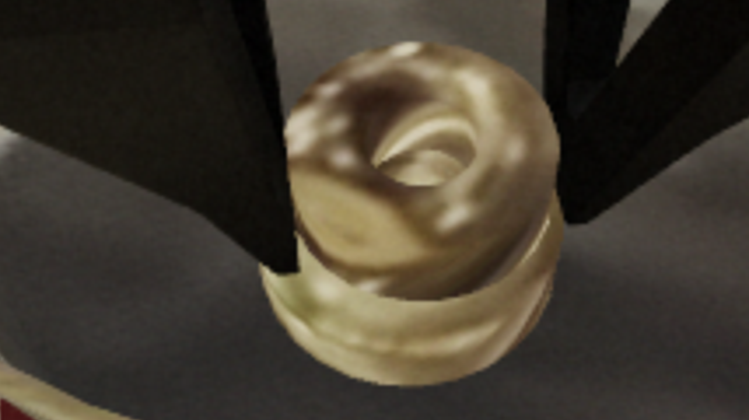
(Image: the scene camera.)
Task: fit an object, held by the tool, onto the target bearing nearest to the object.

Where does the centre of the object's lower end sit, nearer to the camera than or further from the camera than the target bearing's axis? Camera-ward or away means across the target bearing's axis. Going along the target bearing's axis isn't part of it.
further

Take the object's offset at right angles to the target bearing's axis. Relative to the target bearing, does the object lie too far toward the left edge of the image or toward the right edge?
It lies too far toward the right edge.

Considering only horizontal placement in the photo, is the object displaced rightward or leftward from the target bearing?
It's displaced rightward.
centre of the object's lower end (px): (420, 190)
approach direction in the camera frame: [-0.02, 0.59, 0.81]
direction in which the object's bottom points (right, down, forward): [-0.02, 0.62, 0.78]

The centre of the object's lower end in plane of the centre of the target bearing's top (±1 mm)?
yes
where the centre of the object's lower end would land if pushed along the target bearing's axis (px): (420, 194)
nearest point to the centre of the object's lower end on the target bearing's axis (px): (409, 206)
